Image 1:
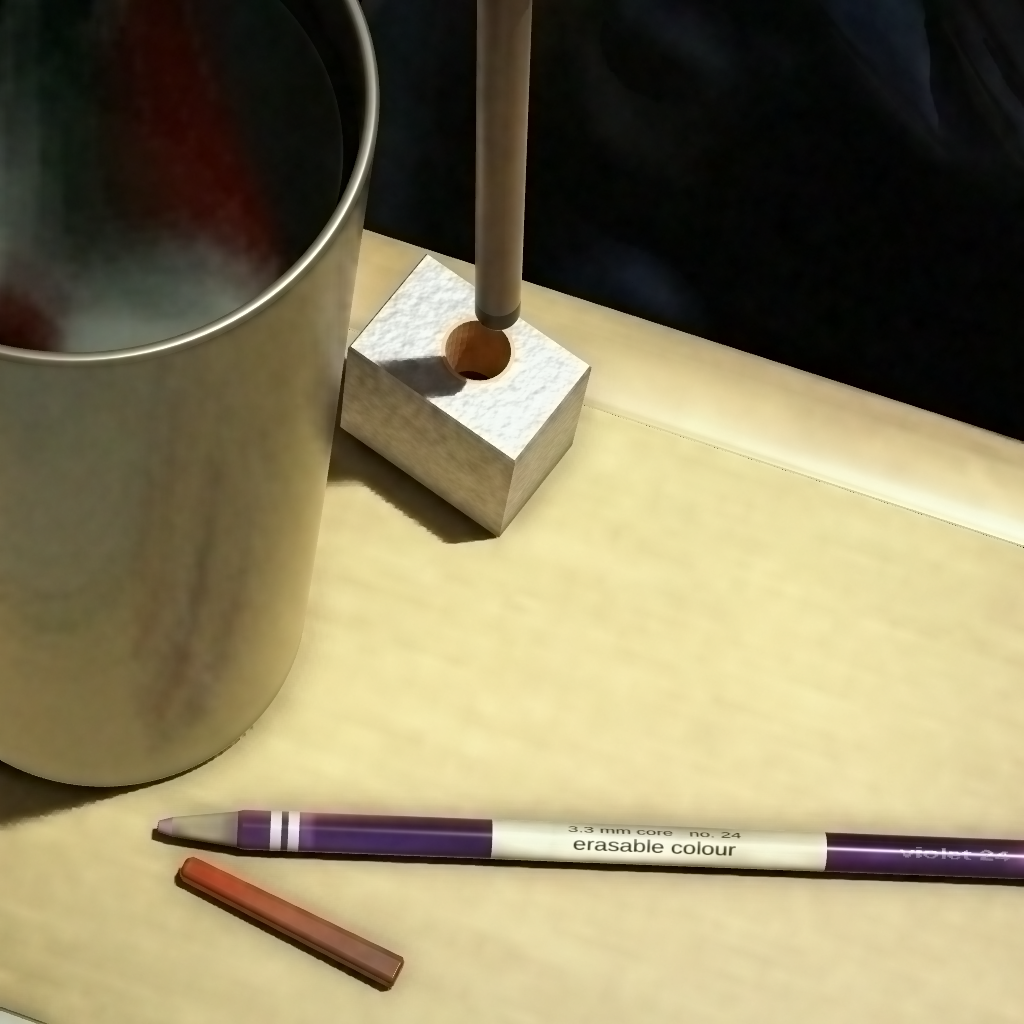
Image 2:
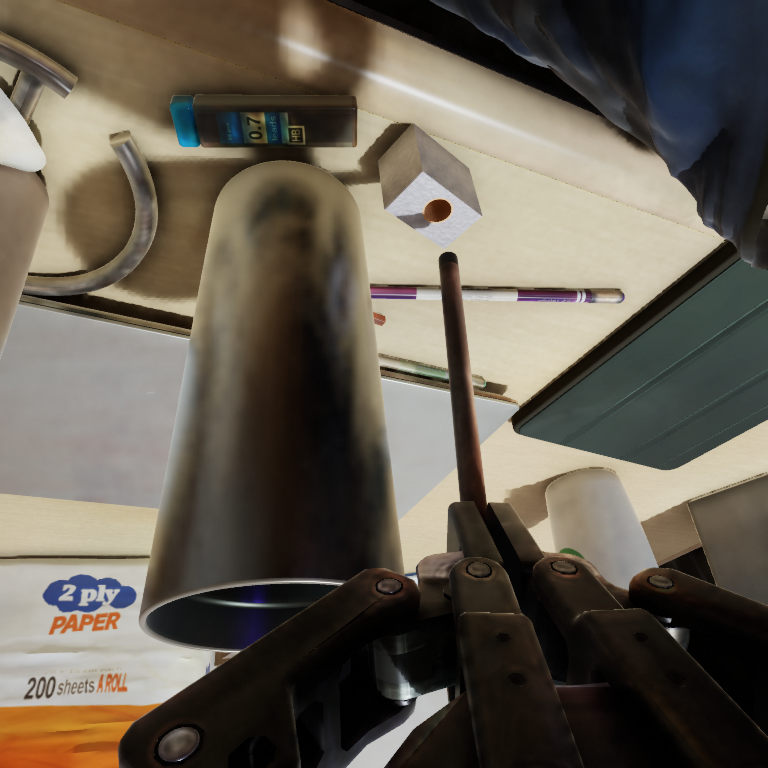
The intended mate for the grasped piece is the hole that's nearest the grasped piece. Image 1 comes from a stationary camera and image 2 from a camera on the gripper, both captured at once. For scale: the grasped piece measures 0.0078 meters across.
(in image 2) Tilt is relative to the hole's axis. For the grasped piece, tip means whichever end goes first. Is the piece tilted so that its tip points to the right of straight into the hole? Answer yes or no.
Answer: yes

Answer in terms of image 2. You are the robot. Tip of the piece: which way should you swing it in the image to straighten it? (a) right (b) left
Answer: b

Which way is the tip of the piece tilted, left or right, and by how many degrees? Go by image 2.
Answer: Right, 4 degrees

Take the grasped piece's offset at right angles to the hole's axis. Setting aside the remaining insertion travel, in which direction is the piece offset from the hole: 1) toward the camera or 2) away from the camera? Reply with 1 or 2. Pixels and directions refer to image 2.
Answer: 2

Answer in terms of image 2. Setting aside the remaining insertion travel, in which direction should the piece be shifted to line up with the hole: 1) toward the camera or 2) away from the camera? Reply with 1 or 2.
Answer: 1

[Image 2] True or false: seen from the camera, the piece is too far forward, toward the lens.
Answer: False
